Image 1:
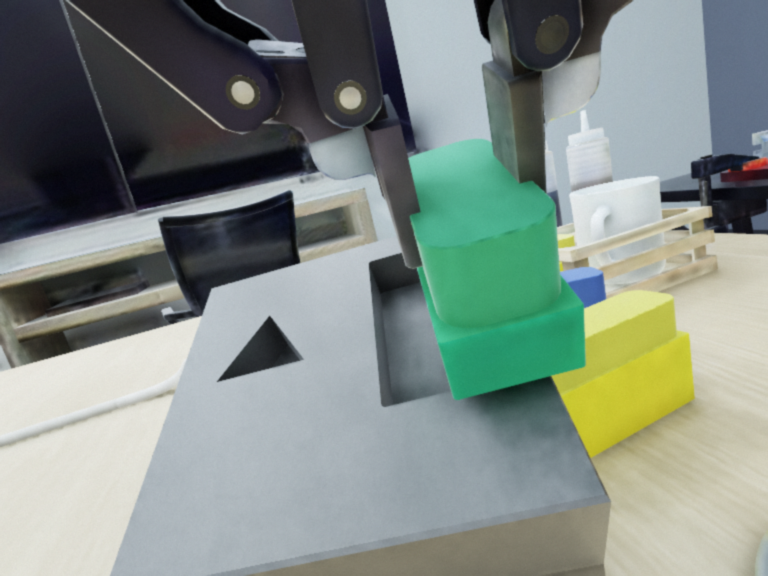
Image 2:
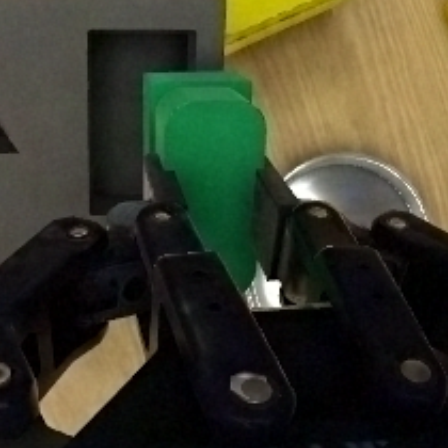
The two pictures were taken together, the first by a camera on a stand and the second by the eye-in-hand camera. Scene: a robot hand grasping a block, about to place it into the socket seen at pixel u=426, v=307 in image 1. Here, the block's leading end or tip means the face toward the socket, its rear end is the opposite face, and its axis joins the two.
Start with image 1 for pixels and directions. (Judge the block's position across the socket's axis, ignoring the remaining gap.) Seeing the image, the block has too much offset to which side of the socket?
The right
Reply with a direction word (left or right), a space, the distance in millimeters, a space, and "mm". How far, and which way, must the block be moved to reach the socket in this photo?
left 17.0 mm
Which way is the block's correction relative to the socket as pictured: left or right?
Left
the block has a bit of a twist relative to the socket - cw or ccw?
ccw
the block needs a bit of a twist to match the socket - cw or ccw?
cw
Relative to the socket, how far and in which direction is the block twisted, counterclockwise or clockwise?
It's twisted 2° counterclockwise.
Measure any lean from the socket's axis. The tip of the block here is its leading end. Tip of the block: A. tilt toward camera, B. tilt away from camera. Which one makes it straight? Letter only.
B
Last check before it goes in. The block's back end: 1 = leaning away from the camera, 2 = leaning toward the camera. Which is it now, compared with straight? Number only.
1
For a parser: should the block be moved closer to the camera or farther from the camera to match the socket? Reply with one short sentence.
It should be moved farther from the camera.
